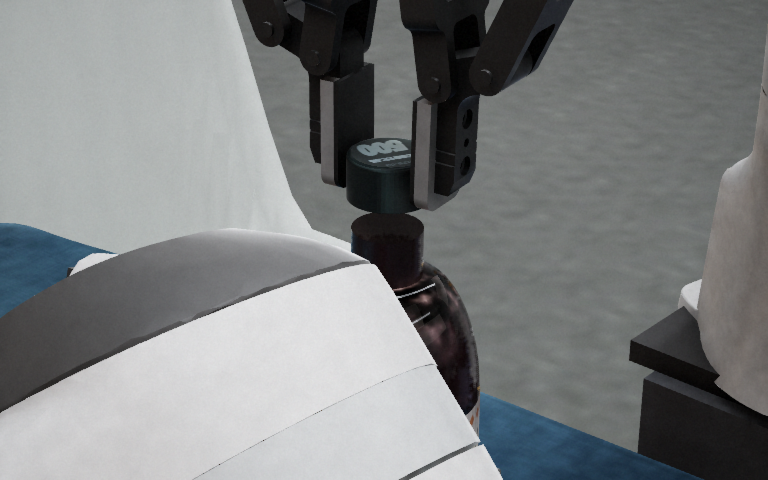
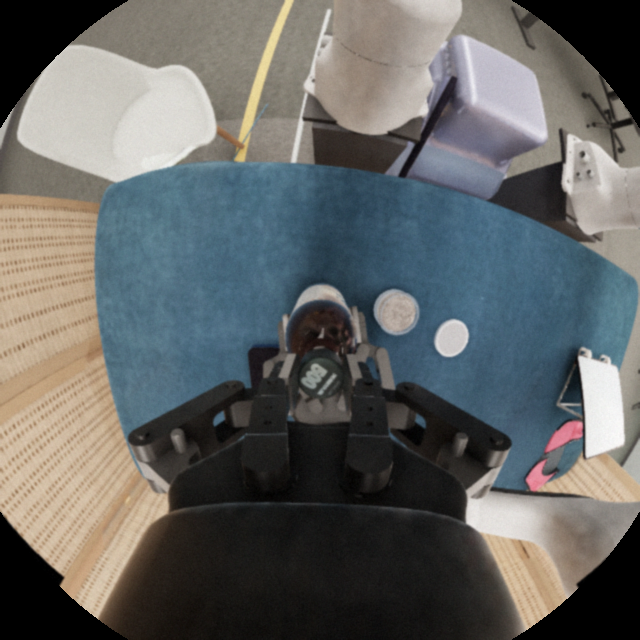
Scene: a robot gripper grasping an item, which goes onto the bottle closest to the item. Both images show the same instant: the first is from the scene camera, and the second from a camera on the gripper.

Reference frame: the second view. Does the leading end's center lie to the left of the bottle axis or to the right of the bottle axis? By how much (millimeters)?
0.0 mm
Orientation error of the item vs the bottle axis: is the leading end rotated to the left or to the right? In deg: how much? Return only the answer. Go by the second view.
Right, 0.5°
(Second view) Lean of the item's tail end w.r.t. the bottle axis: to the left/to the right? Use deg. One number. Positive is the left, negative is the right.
0.5
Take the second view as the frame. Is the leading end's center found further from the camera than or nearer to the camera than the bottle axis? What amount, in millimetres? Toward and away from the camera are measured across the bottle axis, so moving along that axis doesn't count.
Nearer, 0.6 mm
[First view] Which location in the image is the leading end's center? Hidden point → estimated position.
[389, 196]
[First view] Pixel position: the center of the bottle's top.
[387, 227]
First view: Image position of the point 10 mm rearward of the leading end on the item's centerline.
[389, 168]
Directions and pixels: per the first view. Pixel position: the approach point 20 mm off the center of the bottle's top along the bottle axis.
[388, 171]
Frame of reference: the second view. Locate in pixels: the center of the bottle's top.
[321, 362]
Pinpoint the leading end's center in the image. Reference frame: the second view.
[321, 368]
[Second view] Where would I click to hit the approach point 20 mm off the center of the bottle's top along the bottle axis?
[321, 376]
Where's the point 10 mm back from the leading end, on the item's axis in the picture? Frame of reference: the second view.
[321, 375]
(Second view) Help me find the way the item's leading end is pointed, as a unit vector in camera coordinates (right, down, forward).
[0.02, -0.23, 0.97]
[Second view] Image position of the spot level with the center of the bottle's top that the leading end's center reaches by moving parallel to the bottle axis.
[321, 361]
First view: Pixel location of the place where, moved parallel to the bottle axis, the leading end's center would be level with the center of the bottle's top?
[388, 226]
